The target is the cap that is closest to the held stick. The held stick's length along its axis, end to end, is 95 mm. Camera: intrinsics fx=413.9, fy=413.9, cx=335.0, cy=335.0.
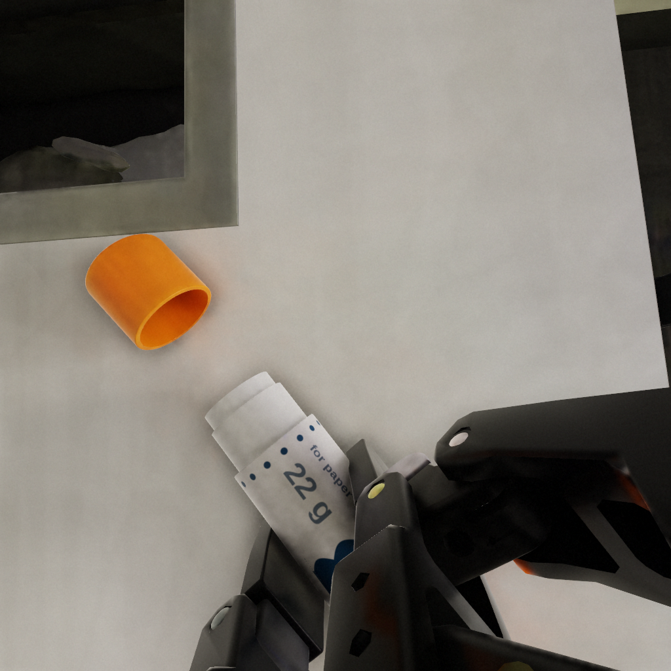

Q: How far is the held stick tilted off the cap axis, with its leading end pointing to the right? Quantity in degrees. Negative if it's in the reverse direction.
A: 6
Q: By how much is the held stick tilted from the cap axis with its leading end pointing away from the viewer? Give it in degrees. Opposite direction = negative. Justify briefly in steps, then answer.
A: Leading end at x=236, y=395
50 mm back along its center line: x=346, y=539
If it were straight, that would be at x=360, y=527
The difference has a component of 1.6 px away from the viewer
At about 0.78 px/mm, that's 1.6 / 0.78 = 2.1 mm
Its back end leans asin(2.1 / 50) = 2° that way, so its leading end points toward the viewer
Final answer: -2
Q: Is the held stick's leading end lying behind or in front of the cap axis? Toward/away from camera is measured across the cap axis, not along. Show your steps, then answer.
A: Leading end at x=236, y=395, cap at x=175, y=318
Gap along the axis ≈ 31.6 mm
Pushed straight in, it lands at x=166, y=319
Its miss has a component of 5.6 px toward the viewer
Scale that way ≈ 1.44 px/mm
Offset = 5.6 / 1.44 = 3.9 mm
Final answer: in front
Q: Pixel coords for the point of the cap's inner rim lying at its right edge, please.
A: x=207, y=293
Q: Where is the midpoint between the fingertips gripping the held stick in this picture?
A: x=336, y=505
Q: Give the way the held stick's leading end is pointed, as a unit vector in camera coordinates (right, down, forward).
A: [-0.63, -0.77, 0.13]
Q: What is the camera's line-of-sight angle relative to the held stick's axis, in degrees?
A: 81°
